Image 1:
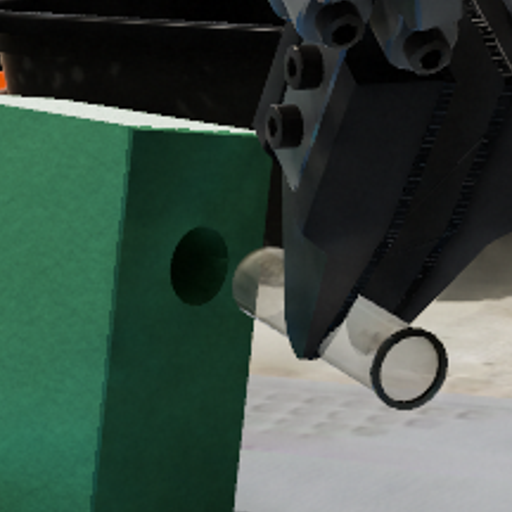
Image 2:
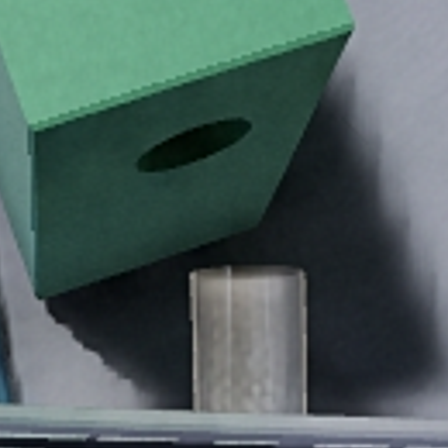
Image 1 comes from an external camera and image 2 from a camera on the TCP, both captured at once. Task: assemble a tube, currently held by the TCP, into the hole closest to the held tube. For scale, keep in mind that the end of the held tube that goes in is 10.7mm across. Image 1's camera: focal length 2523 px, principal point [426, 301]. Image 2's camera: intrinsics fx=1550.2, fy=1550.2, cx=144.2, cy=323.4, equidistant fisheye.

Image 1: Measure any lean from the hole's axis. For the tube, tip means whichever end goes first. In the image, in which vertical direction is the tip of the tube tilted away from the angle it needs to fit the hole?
Up
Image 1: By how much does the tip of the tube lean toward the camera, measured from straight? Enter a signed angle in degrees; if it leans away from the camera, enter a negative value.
-17°
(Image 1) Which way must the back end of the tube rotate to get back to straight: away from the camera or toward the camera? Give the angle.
Away from the camera, 17°
